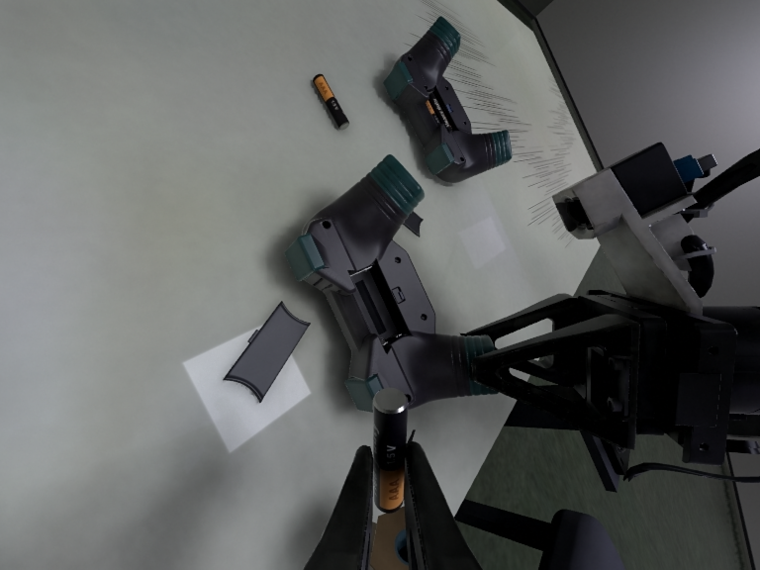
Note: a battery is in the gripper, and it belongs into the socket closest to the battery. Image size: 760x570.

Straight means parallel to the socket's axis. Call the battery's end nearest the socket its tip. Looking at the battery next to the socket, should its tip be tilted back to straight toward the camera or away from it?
Its tip should be tilted back away from the camera.
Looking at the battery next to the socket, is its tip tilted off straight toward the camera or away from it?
Its tip is tilted off toward the camera.
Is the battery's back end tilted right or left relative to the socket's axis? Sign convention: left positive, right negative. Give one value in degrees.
0
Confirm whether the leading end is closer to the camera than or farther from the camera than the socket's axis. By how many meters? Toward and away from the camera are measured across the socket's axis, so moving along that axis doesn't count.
closer, 0.0040 m
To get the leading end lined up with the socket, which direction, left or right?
right
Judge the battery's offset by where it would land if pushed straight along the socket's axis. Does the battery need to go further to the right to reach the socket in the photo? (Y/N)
Y
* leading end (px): (388, 500)
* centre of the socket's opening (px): (410, 546)
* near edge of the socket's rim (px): (410, 563)
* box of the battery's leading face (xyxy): [374, 486, 402, 515]
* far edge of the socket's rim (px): (410, 530)
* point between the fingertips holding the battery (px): (388, 457)
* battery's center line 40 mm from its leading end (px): (390, 410)
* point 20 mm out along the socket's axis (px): (412, 515)
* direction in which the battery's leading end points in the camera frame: [0.00, 0.93, 0.38]
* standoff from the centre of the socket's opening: 0.0347 m
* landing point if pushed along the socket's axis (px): (387, 556)
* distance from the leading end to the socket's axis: 0.0095 m
